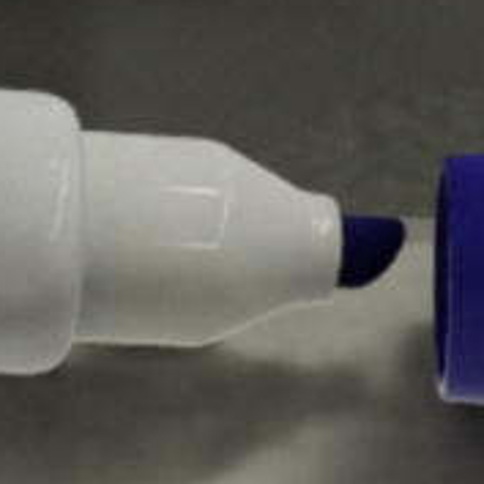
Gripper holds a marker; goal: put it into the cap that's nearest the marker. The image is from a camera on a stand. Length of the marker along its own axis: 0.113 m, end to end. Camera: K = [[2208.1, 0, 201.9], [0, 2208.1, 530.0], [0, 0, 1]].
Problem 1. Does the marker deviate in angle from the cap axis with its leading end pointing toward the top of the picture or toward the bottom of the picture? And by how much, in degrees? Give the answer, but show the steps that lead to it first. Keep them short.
Leading end at (401, 240)
20 mm back along its center line: (94, 223)
If it were straight, that would be at (90, 242)
The difference has a component of 18.4 px toward the top of the picture
At about 15.93 px/mm, that's 18.4 / 15.93 = 1.2 mm
Its rear end leans asin(1.2 / 20) = 3° that way, so its leading end points toward the bottom of the picture
Answer: 3° down

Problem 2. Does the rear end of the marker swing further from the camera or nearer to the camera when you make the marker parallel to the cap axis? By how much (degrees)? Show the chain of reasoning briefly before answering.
If it were straight, the marker would be seen about 87° from end-on
It's seen about 72° from end-on
Its rear end leans 87 - 72 = 15° nearer to the camera, so its leading end points further from the camera
Answer: 15° further
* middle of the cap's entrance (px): (441, 279)
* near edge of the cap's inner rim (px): (449, 280)
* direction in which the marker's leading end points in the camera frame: [0.98, 0.02, 0.22]
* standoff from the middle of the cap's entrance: 2.5 mm
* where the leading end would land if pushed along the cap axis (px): (440, 240)
